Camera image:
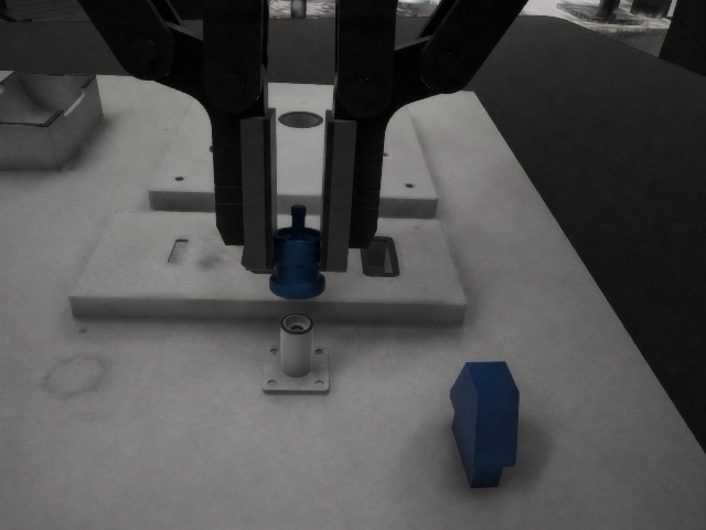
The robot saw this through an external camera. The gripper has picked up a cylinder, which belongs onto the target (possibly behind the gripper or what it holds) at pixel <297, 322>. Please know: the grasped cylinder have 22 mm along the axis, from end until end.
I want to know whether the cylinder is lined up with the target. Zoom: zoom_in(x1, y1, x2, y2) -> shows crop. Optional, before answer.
zoom_in(170, 150, 390, 370)
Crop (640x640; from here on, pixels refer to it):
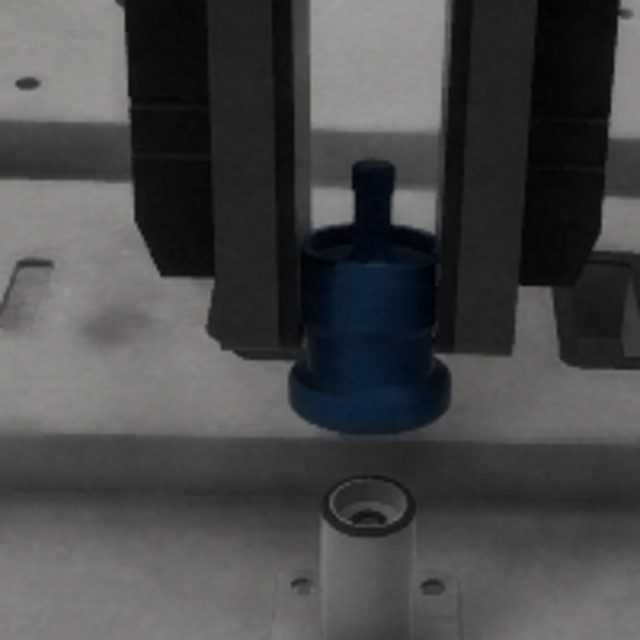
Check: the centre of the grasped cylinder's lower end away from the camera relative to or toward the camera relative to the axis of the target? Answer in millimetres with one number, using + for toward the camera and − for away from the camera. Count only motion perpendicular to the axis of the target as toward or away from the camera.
-6
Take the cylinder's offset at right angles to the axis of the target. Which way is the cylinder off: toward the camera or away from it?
Away from the camera, 6 mm.
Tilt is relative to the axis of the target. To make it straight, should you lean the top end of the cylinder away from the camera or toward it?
toward
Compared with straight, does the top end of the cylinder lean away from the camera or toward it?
away
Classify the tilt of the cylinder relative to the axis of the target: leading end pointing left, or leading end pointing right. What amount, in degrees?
0°
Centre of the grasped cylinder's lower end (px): (370, 406)
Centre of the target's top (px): (369, 502)
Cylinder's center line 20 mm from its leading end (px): (373, 188)
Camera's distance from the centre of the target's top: 16.0 cm
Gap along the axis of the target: 6 mm
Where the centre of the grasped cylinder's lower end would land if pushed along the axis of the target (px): (369, 461)
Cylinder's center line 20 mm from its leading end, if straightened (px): (372, 211)
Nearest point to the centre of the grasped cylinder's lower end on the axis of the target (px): (369, 445)
